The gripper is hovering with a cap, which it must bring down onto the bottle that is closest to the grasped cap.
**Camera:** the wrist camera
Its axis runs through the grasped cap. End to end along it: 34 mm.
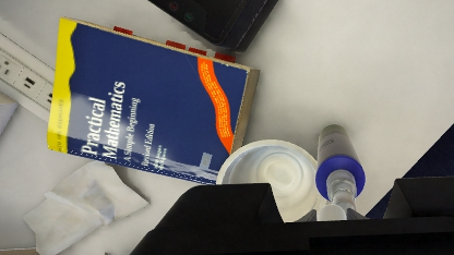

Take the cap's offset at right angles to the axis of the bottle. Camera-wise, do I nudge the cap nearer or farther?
nearer

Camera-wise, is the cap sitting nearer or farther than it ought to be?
farther

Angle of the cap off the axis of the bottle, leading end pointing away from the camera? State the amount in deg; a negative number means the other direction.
15

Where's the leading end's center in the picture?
x=331, y=219

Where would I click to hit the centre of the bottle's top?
x=345, y=213

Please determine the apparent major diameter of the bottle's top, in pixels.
22

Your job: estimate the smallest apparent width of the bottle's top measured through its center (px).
21

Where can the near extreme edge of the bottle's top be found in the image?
x=344, y=202

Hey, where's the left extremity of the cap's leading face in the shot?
x=317, y=221

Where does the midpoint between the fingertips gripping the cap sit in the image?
x=330, y=213

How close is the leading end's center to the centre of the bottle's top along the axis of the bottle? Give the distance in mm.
2.7 mm

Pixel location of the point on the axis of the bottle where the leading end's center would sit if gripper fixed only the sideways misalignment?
x=345, y=215

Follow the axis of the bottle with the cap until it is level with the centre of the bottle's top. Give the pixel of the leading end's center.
x=331, y=217
